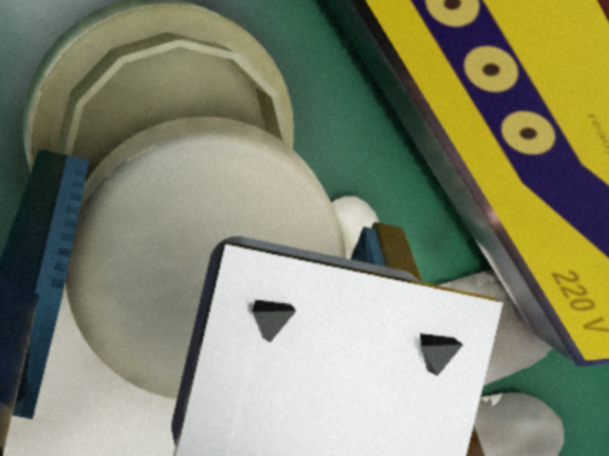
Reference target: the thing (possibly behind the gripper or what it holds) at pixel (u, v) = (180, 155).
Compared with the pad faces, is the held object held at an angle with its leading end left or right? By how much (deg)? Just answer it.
0°

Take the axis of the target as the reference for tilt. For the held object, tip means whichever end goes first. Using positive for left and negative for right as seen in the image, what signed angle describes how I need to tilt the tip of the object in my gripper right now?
8°

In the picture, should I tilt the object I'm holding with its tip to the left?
Yes

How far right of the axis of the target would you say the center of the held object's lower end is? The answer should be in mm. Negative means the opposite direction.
+3

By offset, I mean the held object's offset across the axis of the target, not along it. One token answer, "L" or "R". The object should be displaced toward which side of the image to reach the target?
L

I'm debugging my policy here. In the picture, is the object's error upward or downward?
Downward
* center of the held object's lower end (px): [201, 245]
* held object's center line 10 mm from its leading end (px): [205, 262]
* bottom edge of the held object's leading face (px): [202, 370]
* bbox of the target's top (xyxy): [64, 41, 290, 265]
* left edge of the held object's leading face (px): [66, 250]
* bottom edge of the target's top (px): [181, 266]
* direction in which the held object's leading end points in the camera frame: [-0.10, -0.19, 0.98]
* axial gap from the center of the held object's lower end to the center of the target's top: 6 mm
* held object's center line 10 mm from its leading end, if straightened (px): [213, 262]
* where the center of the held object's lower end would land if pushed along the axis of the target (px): [194, 236]
